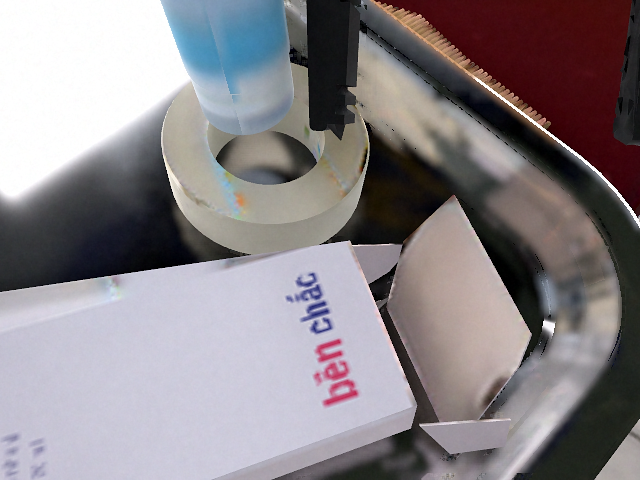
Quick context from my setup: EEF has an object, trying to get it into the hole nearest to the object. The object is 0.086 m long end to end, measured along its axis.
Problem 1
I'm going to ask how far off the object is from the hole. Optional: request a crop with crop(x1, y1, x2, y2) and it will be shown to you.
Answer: crop(130, 0, 400, 270)
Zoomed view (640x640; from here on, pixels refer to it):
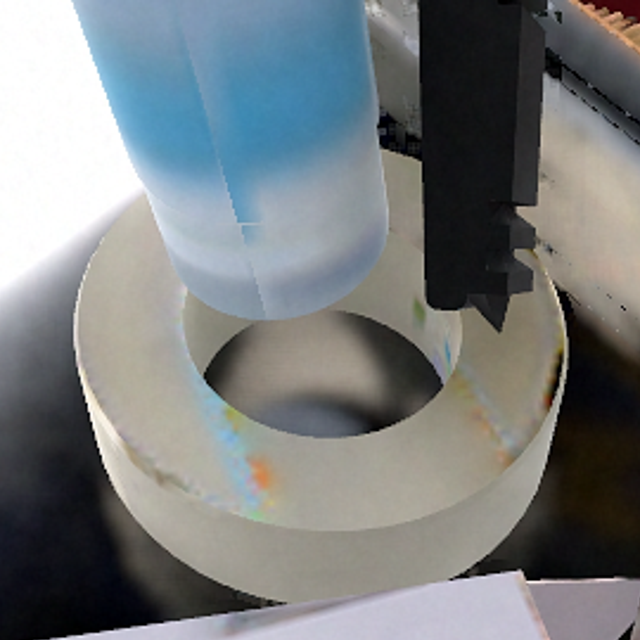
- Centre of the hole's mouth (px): (323, 321)
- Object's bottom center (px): (278, 227)
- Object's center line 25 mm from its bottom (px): (231, 38)
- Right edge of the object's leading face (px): (389, 217)
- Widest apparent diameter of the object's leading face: 223 px
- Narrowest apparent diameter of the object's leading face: 176 px
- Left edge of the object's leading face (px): (167, 237)
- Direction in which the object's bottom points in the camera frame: [0.05, 0.41, 0.91]
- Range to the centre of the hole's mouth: 15.3 cm
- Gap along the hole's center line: 7 mm
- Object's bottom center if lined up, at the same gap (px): (322, 275)
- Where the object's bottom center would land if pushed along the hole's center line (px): (281, 274)
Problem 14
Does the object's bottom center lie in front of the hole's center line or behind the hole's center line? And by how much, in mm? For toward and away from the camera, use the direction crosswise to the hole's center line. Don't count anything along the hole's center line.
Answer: Behind, 6 mm
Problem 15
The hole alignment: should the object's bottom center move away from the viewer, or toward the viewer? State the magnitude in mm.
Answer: Toward, 6 mm
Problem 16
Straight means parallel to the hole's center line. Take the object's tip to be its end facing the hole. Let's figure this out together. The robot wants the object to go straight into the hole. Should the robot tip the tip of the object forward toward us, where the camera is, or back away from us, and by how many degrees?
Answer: Forward toward us, 2 degrees.
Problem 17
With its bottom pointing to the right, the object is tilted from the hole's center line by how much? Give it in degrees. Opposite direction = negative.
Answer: 7
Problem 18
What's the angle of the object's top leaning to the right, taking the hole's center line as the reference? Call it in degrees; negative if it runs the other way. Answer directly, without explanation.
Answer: -7
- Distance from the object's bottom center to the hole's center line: 7 mm
